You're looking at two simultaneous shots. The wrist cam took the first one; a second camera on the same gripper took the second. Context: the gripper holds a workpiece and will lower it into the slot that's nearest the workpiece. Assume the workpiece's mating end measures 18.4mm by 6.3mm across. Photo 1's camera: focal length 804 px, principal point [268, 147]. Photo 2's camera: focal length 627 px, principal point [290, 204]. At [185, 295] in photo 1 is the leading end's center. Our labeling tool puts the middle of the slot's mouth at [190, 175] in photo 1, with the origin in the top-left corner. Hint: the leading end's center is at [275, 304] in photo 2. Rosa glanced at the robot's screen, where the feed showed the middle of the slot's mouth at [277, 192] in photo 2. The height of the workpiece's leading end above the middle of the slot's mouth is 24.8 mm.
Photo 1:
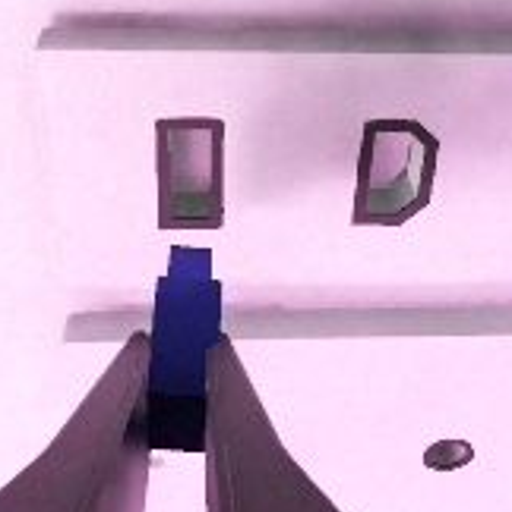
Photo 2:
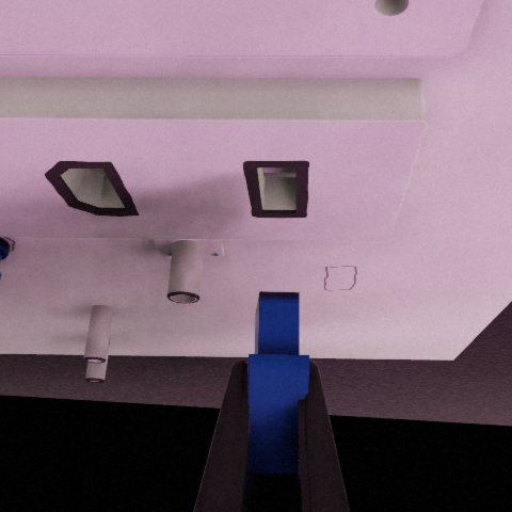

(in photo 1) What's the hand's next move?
Tilt the workpiece's tail end 5° away from the camera, pivoting on its leading end. Twist it 6° counterclockwise, as seen from its tail end. Shift the workpiece 0.59 cm toward the camera. Then push it straight in.
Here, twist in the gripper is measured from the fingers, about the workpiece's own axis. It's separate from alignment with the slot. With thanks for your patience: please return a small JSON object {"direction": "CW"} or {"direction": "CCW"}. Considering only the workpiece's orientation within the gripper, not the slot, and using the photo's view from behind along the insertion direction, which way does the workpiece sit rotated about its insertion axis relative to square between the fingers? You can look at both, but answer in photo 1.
{"direction": "CW"}
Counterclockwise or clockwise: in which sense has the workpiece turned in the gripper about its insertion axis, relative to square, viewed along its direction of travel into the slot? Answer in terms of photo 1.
Clockwise
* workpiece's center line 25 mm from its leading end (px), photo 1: [178, 413]
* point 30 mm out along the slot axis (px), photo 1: [186, 289]
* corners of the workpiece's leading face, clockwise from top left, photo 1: [170, 244], [211, 248], [198, 342], [159, 339]
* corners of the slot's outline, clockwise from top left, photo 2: [256, 167], [296, 167], [296, 213], [262, 213]
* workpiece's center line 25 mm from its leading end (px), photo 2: [273, 460]
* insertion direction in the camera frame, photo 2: [0.02, -0.90, 0.44]
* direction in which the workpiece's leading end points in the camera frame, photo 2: [0.01, -0.93, 0.36]
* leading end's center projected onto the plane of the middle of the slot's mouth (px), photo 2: [279, 177]
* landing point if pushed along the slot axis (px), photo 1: [187, 202]
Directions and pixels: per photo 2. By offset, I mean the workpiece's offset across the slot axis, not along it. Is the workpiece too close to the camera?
Yes.
